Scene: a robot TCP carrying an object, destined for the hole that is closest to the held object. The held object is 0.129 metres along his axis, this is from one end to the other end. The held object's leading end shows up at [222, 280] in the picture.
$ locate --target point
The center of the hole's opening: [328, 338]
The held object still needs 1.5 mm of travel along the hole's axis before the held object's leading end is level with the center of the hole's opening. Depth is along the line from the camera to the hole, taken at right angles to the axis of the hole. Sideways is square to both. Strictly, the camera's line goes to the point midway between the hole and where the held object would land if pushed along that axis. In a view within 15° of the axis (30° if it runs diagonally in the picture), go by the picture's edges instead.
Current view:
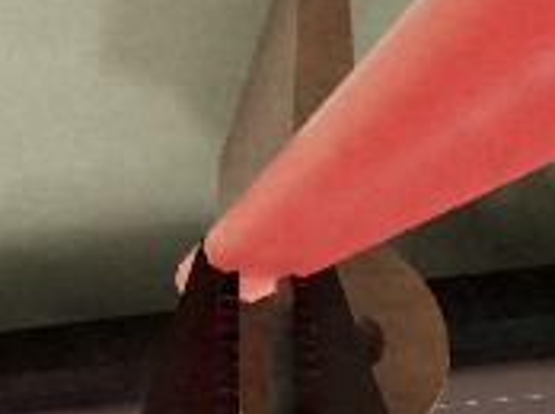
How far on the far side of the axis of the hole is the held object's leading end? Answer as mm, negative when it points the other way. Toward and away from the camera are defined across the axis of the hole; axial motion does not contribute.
0
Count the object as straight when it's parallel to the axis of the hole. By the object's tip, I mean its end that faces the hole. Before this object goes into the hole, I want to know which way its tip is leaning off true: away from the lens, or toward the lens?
Away from the lens
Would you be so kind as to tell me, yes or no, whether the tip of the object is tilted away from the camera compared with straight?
Yes
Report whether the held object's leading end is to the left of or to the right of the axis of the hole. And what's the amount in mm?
Left, 8 mm
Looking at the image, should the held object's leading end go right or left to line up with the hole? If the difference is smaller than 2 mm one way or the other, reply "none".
Right
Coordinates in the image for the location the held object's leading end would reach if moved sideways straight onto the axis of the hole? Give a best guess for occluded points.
[332, 330]
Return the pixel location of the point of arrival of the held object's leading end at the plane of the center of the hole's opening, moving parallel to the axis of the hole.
[218, 288]
